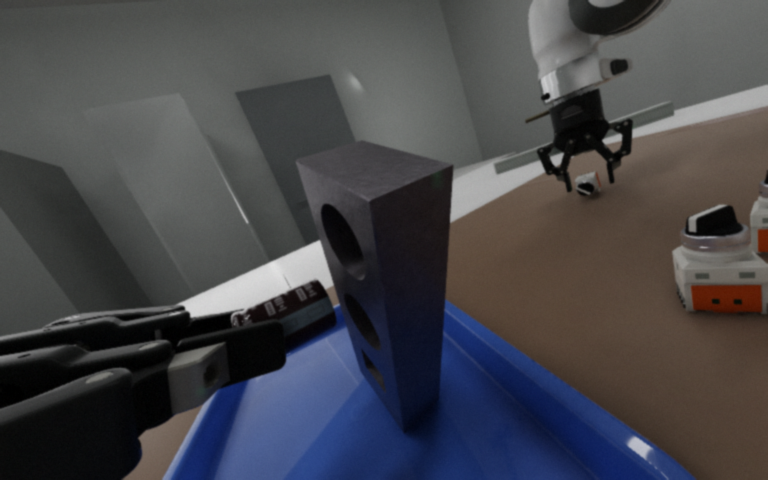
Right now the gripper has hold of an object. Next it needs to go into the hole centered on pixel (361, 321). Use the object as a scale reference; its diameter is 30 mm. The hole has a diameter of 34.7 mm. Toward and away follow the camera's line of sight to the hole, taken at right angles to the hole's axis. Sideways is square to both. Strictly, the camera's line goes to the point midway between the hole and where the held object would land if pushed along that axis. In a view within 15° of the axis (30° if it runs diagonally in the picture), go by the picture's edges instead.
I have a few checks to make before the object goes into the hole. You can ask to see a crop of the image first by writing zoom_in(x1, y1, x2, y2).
zoom_in(240, 190, 410, 360)
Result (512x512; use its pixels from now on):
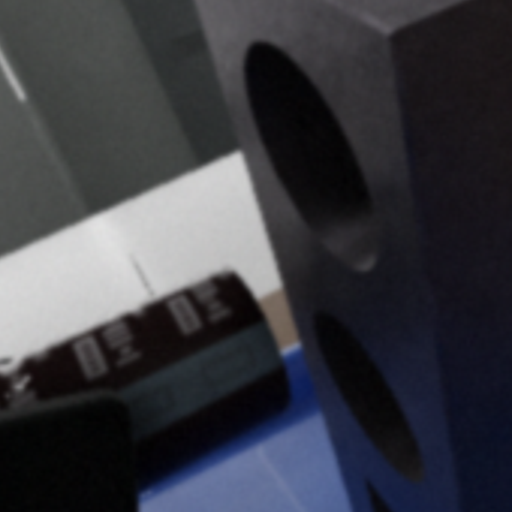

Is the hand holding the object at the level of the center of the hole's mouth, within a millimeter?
no

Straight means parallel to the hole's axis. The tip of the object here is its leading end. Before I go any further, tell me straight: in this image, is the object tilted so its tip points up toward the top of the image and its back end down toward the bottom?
No

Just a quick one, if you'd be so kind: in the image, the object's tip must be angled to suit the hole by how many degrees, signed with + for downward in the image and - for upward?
-4.2°
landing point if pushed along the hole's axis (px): (301, 310)
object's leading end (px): (257, 336)

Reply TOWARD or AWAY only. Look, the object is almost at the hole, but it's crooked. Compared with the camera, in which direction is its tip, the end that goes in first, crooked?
AWAY

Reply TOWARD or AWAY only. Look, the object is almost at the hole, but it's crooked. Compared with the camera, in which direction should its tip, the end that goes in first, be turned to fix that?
TOWARD

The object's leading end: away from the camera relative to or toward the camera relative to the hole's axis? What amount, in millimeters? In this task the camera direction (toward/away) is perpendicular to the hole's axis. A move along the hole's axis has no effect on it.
Unclear from this view: probably between 5.0 mm away and 15.0 mm away. I'd look again from closer, or from another side.
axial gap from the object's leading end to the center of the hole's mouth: 9.7 mm
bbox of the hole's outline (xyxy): [314, 310, 423, 482]
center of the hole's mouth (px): (365, 395)
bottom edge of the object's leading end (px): (291, 409)
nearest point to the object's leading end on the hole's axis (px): (318, 427)
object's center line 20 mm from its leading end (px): (152, 388)
